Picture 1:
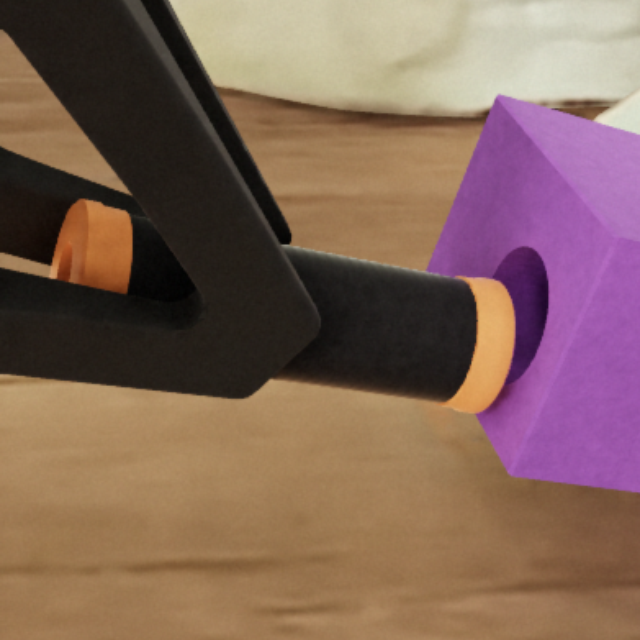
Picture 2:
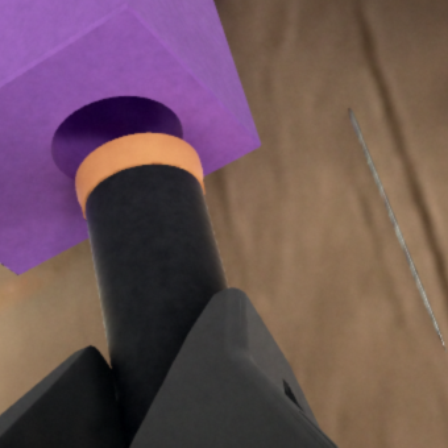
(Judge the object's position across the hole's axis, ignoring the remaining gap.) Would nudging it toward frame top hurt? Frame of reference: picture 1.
No
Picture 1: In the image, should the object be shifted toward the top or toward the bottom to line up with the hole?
Toward the top
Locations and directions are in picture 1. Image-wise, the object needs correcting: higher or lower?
Higher
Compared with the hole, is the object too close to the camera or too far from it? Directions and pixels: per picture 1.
Too far
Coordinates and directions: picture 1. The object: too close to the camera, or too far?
Too far
